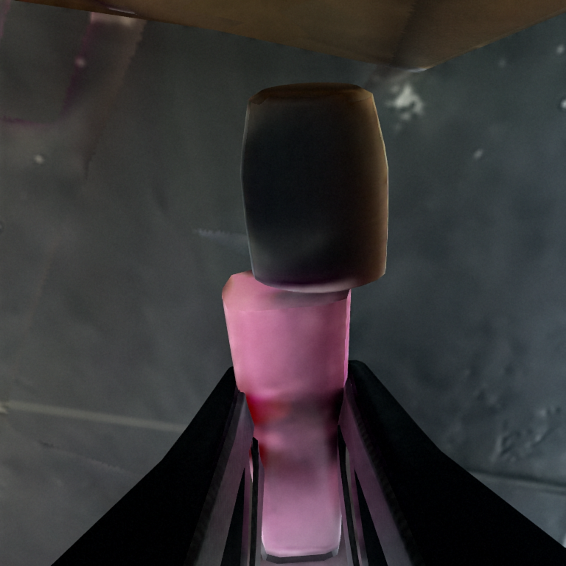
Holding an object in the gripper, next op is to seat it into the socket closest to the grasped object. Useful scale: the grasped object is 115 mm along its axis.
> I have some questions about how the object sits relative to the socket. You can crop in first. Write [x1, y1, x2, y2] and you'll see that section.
[130, 266, 430, 566]
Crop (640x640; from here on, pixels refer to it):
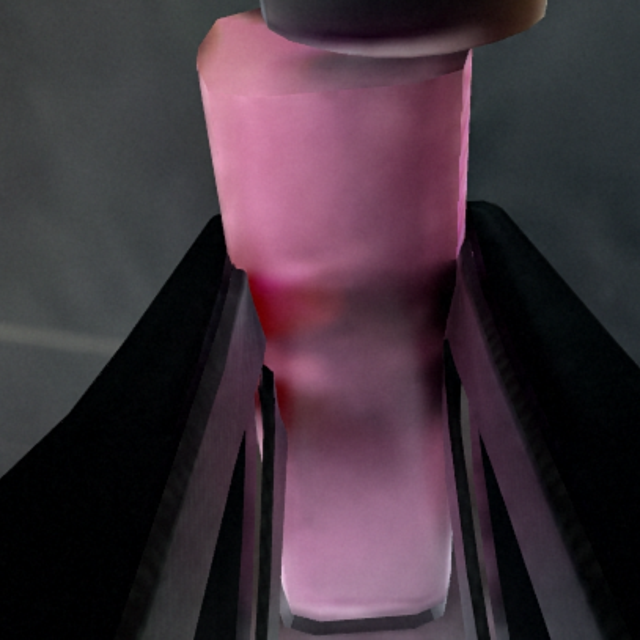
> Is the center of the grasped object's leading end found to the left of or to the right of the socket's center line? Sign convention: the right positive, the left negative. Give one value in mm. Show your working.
Leading end at (366, 573), socket at (361, 576)
Gap along the axis ≈ 1.1 mm
Pushed straight in, it lands at (366, 576)
Its miss has a component of 5.0 px to the right
Scale that way ≈ 8.05 px/mm
Offset = 5.0 / 8.05 = 0.6 mm
Answer: +0.6
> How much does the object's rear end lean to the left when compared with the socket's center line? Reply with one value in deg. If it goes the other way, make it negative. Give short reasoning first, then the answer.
Leading end at (366, 573)
50 mm back along its center line: (349, 329)
If it were straight, that would be at (360, 371)
The difference has a component of 9.8 px to the left
At about 10.8 px/mm, that's 9.8 / 10.8 = 0.9 mm
Its rear end leans asin(0.9 / 50) = 1° that way, so its leading end points to the right
Answer: +1
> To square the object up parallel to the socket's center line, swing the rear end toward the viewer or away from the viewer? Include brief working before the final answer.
Leading end at (366, 573)
50 mm back along its center line: (349, 329)
If it were straight, that would be at (360, 371)
The difference has a component of 43.8 px away from the viewer
At about 9.8 px/mm, that's 43.8 / 9.8 = 4.5 mm
Its rear end leans asin(4.5 / 50) = 5° that way, so its leading end points toward the viewer
Answer: toward
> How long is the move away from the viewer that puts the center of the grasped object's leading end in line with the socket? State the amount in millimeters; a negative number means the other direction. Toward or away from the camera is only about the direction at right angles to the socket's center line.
0.0
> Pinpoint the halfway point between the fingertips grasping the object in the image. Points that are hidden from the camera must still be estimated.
(347, 266)
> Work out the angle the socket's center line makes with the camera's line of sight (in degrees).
19 degrees
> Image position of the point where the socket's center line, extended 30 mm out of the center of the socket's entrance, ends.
(357, 472)
